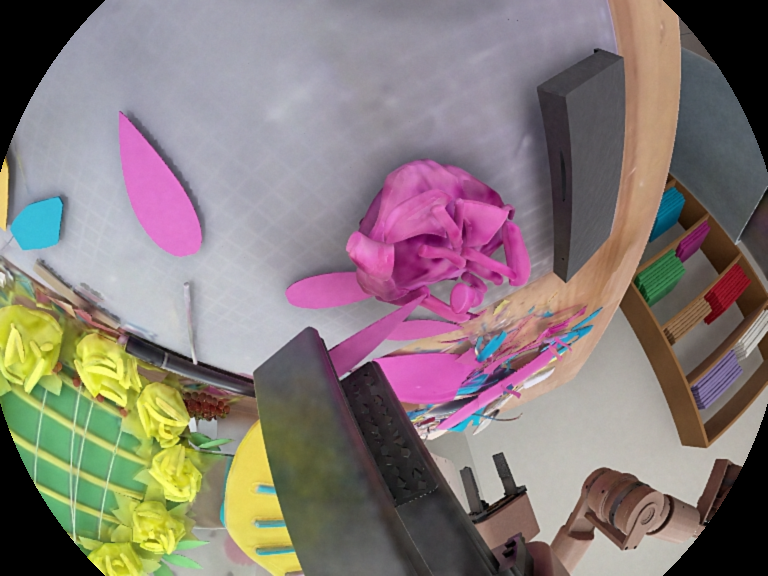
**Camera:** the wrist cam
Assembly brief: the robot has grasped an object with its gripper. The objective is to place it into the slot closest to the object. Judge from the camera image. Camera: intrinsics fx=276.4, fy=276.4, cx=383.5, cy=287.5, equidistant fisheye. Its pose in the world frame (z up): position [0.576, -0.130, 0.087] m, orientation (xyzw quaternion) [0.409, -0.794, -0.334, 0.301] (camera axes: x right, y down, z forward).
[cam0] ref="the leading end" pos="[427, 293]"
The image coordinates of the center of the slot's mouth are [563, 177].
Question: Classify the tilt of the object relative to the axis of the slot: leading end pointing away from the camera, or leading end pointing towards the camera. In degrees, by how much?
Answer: 1 degree towards
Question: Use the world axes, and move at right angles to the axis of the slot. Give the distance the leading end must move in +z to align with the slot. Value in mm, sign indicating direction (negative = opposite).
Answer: -3
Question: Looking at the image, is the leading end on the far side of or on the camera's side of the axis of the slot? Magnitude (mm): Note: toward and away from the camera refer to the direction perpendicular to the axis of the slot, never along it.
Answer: 5 mm to the camera's side
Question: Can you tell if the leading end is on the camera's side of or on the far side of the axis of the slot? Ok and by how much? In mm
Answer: 5 mm to the camera's side
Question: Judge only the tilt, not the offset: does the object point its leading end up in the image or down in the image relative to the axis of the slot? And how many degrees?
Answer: 1 degree down
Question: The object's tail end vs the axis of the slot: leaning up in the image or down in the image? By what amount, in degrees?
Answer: 1 degree up
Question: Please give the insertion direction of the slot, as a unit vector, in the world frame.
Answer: [0.00, -0.96, -0.26]
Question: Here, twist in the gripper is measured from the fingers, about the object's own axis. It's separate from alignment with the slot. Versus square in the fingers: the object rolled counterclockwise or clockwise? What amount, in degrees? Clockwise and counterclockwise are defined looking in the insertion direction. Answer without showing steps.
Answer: 14 degrees clockwise
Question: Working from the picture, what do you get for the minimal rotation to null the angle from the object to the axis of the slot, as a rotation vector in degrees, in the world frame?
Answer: [1, 0, -1]
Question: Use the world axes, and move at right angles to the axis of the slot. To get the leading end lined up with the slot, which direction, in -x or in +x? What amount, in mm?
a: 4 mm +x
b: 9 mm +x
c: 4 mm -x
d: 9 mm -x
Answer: c
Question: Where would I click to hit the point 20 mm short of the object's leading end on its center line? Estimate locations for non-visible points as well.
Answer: [375, 334]
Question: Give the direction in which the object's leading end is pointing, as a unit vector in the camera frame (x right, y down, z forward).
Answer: [0.77, -0.63, -0.14]
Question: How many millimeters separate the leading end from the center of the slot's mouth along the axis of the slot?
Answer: 65 mm
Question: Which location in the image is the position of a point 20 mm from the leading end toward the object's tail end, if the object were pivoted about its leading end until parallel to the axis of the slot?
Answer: [375, 335]
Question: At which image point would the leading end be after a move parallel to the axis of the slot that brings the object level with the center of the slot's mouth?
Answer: [569, 170]
